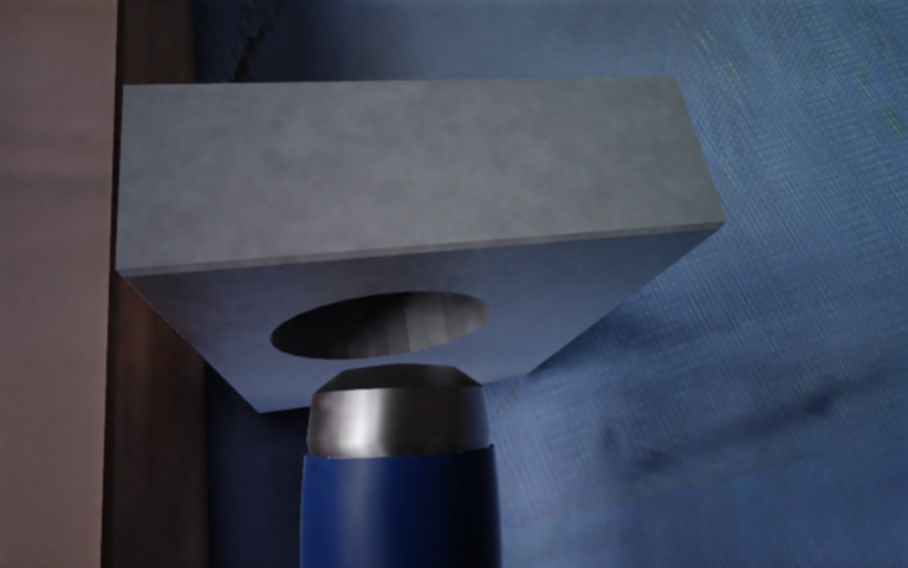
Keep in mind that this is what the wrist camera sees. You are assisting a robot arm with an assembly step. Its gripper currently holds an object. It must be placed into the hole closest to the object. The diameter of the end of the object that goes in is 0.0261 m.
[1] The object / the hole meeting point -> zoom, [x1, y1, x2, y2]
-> [180, 108, 640, 568]
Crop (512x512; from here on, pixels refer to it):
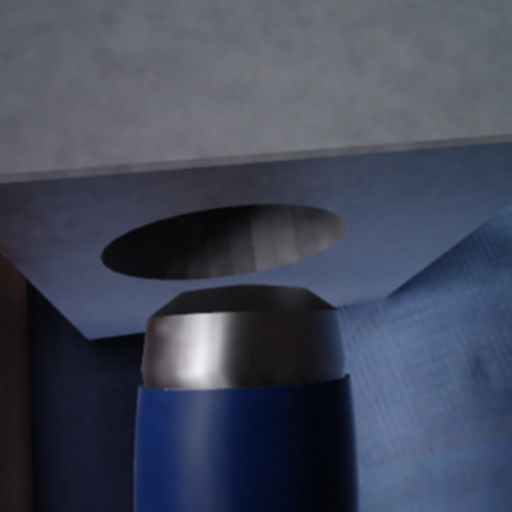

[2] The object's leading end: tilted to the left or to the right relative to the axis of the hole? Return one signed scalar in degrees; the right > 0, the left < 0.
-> 6

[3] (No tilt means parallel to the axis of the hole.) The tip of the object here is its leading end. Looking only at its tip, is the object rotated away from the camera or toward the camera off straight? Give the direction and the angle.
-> Toward the camera, 8°

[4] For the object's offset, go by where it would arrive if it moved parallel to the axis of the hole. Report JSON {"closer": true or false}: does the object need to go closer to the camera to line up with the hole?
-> {"closer": true}

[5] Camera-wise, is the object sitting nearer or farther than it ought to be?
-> farther

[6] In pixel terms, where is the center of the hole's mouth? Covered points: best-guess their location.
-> (228, 247)

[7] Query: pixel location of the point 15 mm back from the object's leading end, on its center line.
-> (247, 404)

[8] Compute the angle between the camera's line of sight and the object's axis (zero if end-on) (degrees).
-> 86°

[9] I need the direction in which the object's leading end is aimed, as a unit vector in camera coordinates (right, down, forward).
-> [-0.04, -0.98, 0.21]

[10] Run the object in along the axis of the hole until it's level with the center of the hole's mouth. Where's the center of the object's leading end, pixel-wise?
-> (239, 249)

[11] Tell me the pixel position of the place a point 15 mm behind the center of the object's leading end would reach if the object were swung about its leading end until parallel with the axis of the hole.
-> (260, 403)
